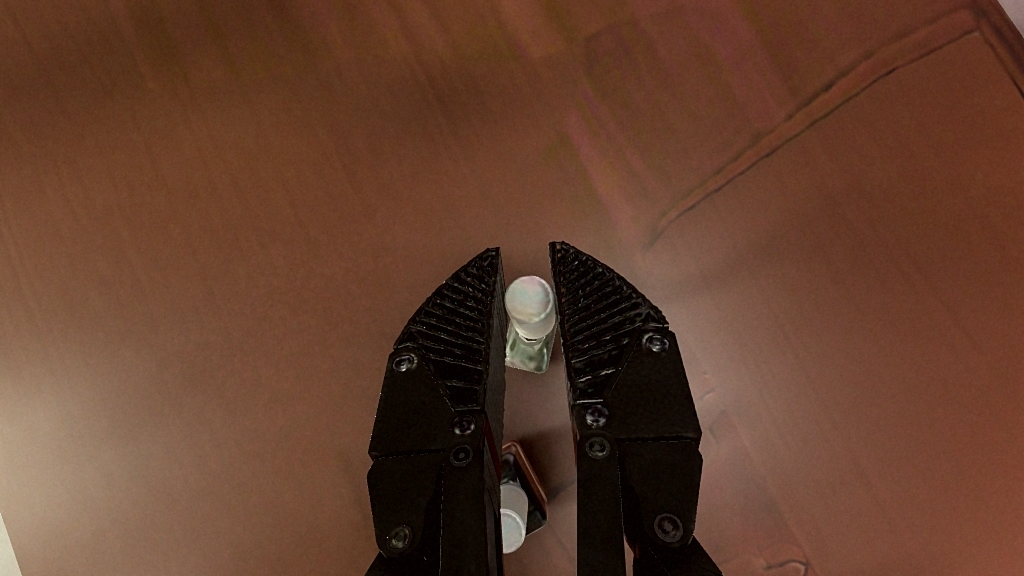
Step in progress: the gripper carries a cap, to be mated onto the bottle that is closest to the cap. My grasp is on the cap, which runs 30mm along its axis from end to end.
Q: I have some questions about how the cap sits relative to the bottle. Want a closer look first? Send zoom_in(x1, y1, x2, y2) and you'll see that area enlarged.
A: zoom_in(480, 250, 590, 360)
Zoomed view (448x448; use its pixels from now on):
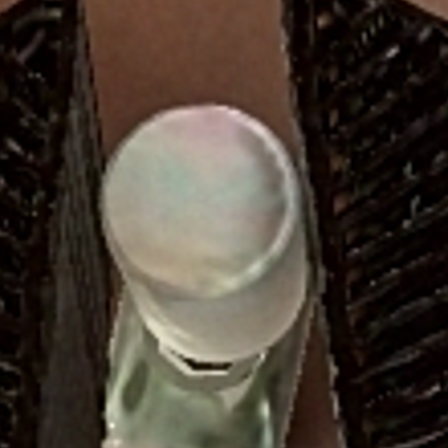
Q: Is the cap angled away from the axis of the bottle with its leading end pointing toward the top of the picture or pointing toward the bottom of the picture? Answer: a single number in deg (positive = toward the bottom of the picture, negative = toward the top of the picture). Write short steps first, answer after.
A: Leading end at [219, 276]
30 mm back along its center line: [198, 197]
If it were straight, that would be at [213, 262]
The difference has a component of 65.4 px toward the top of the picture
At about 12.94 px/mm, that's 65.4 / 12.94 = 5.1 mm
Its rear end leans asin(5.1 / 30) = 10° that way, so its leading end points toward the bottom of the picture
Final answer: 10
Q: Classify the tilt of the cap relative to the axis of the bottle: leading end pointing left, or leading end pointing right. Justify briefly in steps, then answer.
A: Leading end at [219, 276]
30 mm back along its center line: [198, 197]
If it were straight, that would be at [213, 262]
The difference has a component of 14.4 px left
At about 12.96 px/mm, that's 14.4 / 12.96 = 1.1 mm
Its rear end leans asin(1.1 / 30) = 2° that way, so its leading end points right
Final answer: Right
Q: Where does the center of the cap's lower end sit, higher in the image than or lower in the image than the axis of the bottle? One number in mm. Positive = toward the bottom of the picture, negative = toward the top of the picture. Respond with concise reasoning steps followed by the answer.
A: Leading end at [219, 276], bottle at [203, 329]
Gap along the axis ≈ 4.4 mm
Pushed straight on, it lands at [219, 278]
Its miss has a component of 51.6 px toward the top of the picture
Scale that way ≈ 10.56 px/mm
Offset = 51.6 / 10.56 = 4.9 mm
Final answer: -4.9
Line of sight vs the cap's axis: 12°
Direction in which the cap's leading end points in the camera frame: [0.10, 0.27, 0.96]
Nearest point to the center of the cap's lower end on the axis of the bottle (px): [202, 329]
